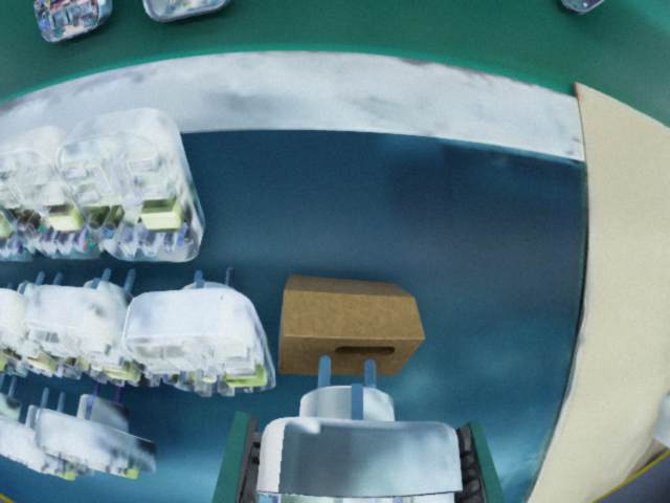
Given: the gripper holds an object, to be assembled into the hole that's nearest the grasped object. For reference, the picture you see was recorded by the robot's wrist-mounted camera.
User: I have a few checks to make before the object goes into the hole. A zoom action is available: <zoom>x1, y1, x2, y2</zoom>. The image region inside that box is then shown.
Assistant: <zoom>230, 253, 480, 503</zoom>
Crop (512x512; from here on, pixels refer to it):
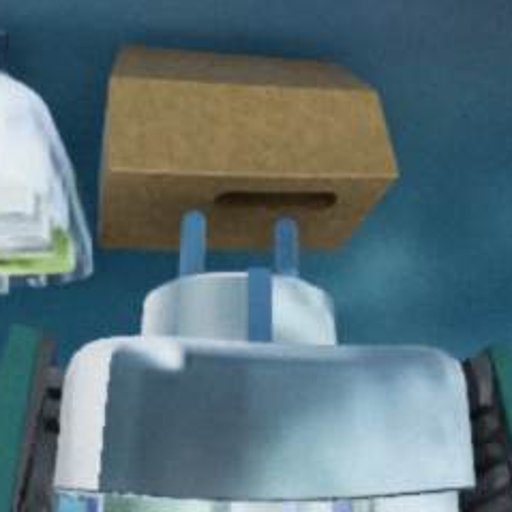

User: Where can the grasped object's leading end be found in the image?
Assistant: x=240, y=216

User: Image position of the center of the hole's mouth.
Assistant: x=276, y=201

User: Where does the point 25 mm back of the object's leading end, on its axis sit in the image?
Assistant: x=238, y=332

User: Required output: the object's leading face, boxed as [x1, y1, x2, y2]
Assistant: [184, 206, 297, 224]

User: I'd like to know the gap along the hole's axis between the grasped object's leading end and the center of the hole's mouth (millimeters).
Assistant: 3.9

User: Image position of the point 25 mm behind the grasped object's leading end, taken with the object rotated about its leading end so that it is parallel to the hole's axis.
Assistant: x=253, y=331

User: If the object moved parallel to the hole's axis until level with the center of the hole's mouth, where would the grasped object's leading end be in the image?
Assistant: x=239, y=199

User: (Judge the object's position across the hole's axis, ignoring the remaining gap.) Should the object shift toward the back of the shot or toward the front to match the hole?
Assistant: Toward the back

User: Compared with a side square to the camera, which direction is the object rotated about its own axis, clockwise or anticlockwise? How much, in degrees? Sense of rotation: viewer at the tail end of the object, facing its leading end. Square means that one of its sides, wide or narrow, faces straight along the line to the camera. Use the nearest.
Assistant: 11° clockwise

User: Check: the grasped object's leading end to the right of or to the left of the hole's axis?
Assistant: left

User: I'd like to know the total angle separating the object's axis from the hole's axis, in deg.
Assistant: 6

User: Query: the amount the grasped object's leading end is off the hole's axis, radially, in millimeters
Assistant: 8.2
